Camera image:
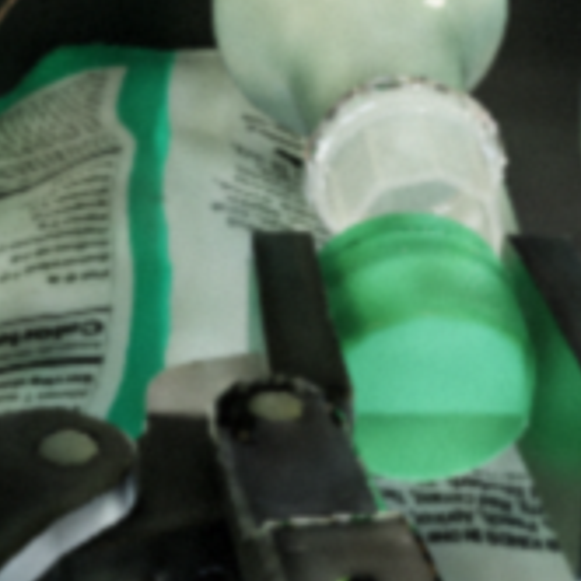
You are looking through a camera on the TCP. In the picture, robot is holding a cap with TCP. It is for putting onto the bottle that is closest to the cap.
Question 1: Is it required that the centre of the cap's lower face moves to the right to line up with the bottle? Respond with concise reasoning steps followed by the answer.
Leading end at (401, 297), bottle at (422, 241)
Gap along the axis ≈ 7.0 mm
Pushed straight on, it lands at (393, 263)
Its miss has a component of 33.9 px to the left
Scale that way ≈ 8.17 px/mm
Offset = 33.9 / 8.17 = 4.1 mm
=> Yes

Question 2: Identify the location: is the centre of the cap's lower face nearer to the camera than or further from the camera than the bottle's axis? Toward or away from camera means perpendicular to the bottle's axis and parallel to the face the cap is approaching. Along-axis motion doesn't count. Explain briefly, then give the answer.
Leading end at (401, 297), bottle at (422, 241)
Gap along the axis ≈ 7.0 mm
Pushed straight on, it lands at (393, 263)
Its miss has a component of 15.6 px further from the camera
Scale that way ≈ 6.68 px/mm
Offset = 15.6 / 6.68 = 2.3 mm
=> Further

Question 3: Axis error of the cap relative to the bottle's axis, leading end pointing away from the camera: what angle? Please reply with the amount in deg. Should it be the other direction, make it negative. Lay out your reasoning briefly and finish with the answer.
Leading end at (401, 297)
10 mm back along its center line: (414, 352)
If it were straight, that would be at (413, 350)
The difference has a component of 1.8 px further from the camera
At about 7.02 px/mm, that's 1.8 / 7.02 = 0.3 mm
Its tail end leans asin(0.3 / 10) = 2° that way, so its leading end points nearer to the camera
=> -2

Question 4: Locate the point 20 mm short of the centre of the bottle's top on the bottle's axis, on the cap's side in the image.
(450, 343)

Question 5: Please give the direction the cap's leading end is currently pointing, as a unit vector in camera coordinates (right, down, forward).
[-0.01, -0.47, 0.88]

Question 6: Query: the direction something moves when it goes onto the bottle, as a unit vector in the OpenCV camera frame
[0.01, -0.45, 0.90]

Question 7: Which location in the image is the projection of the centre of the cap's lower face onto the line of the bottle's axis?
(431, 274)
